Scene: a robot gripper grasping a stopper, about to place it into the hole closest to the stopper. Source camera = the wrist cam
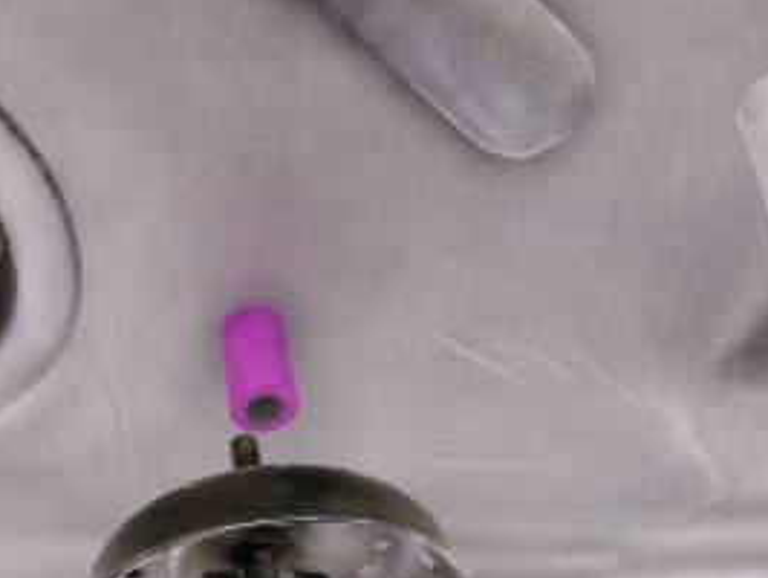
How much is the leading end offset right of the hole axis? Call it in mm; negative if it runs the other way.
-6.2
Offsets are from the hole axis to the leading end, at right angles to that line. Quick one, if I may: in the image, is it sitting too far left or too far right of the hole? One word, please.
left
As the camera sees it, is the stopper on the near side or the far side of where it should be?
the near side
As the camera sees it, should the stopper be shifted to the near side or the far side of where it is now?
the far side
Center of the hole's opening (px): (264, 409)
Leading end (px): (243, 440)
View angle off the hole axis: 48°
